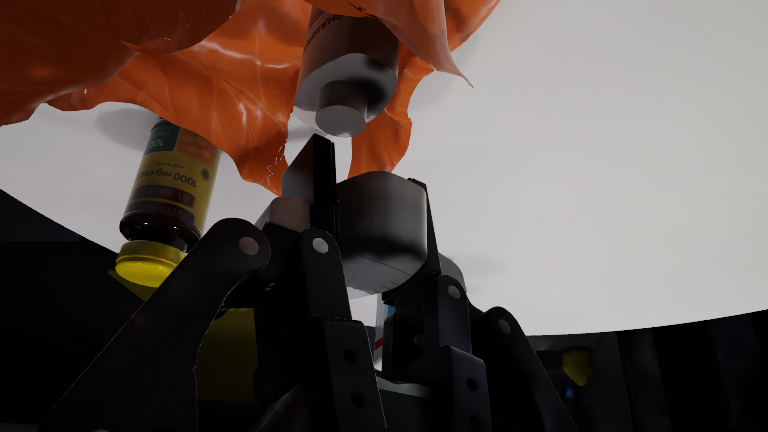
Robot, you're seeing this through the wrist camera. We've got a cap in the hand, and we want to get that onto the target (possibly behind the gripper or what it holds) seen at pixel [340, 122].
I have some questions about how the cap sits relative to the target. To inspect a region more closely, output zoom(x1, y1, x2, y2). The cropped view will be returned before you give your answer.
zoom(230, 70, 510, 350)
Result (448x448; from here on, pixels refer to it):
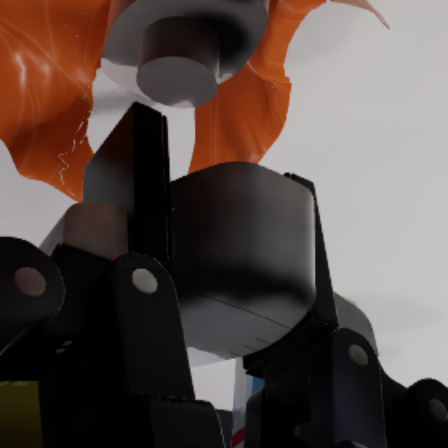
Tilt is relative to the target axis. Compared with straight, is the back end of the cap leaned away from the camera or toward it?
Toward the camera
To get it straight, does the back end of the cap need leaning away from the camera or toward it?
Away from the camera
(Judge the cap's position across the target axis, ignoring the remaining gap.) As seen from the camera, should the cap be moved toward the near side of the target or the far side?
far
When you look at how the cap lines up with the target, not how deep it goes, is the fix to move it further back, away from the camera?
Yes
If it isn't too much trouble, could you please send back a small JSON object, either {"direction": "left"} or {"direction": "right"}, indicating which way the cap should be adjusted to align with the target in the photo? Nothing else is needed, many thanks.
{"direction": "left"}
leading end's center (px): (209, 226)
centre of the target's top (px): (177, 83)
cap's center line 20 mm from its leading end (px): (203, 320)
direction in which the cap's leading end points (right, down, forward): [0.03, -0.86, 0.52]
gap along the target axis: 39.5 mm
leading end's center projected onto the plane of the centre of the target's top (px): (221, 67)
